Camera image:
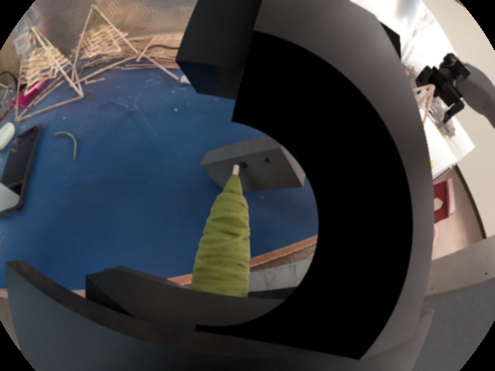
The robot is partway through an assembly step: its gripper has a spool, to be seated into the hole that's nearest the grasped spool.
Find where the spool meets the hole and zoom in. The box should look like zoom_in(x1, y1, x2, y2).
zoom_in(210, 120, 310, 220)
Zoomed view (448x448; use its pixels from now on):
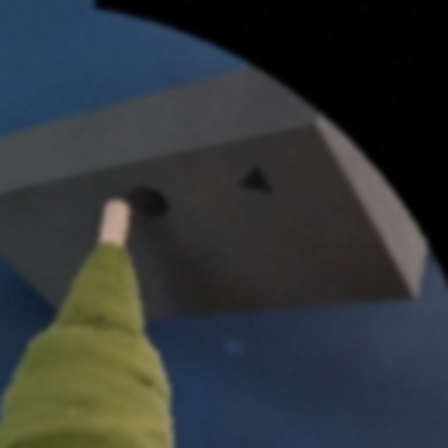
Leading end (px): (118, 205)
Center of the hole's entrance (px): (148, 201)
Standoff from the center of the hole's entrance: 5 mm
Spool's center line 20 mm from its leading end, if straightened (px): (78, 293)
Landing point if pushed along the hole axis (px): (127, 184)
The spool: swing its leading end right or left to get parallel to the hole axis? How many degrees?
12.5° right
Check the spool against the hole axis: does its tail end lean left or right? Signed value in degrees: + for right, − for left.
12.5
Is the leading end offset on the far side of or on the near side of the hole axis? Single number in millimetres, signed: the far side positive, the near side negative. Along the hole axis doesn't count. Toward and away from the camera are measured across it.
-2
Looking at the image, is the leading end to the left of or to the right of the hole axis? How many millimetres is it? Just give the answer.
5 mm left
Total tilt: 12.6°
